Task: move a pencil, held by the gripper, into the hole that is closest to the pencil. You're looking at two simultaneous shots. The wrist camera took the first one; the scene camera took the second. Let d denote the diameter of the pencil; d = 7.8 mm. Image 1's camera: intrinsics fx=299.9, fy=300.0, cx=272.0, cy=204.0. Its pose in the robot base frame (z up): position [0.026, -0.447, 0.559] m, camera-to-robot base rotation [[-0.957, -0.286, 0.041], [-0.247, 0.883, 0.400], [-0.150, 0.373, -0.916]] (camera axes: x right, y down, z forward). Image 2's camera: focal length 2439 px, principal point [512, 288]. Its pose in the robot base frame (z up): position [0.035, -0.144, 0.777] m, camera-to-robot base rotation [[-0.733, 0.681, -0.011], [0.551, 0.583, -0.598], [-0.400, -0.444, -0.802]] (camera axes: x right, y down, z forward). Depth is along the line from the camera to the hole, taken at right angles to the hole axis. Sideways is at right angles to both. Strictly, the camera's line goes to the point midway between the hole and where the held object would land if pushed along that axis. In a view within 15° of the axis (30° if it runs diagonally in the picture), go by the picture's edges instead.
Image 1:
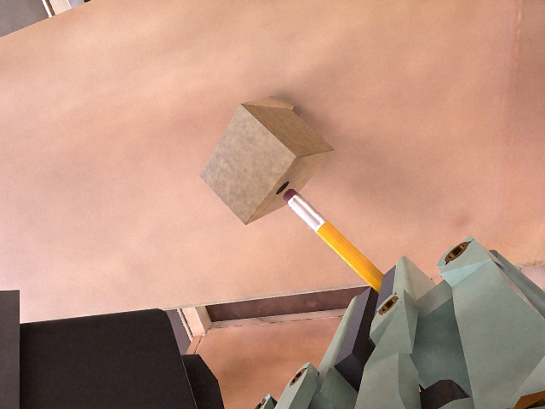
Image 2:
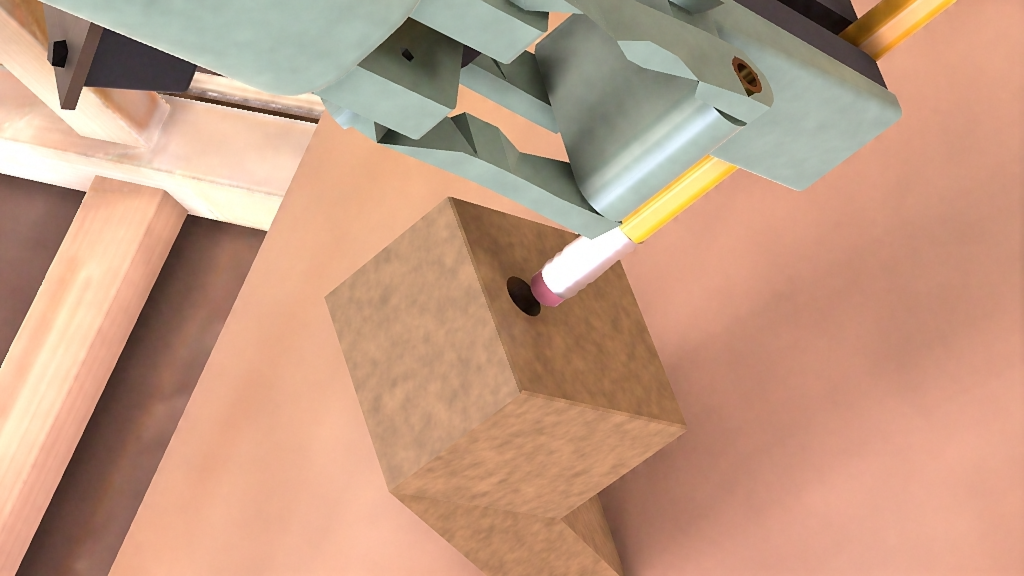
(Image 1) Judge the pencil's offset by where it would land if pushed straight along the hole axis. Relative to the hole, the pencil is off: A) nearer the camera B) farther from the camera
B

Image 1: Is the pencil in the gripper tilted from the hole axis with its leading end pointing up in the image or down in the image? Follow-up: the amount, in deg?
0°

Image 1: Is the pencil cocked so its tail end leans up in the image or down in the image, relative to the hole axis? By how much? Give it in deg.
0°
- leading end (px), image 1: [286, 192]
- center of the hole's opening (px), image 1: [282, 188]
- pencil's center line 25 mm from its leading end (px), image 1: [326, 231]
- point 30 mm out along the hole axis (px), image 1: [330, 235]
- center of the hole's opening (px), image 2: [523, 296]
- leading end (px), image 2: [540, 294]
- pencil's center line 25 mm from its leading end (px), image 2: [641, 215]
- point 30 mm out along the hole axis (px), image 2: [645, 202]
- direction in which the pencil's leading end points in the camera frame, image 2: [-0.69, 0.54, 0.48]
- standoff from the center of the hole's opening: 3 mm
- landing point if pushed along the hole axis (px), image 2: [530, 301]
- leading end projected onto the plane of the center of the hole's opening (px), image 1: [282, 188]

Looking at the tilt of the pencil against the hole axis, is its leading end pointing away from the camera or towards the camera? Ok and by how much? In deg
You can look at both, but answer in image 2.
0°

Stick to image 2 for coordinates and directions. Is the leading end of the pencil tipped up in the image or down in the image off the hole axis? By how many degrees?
0°

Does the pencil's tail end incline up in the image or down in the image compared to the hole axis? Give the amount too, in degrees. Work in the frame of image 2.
0°
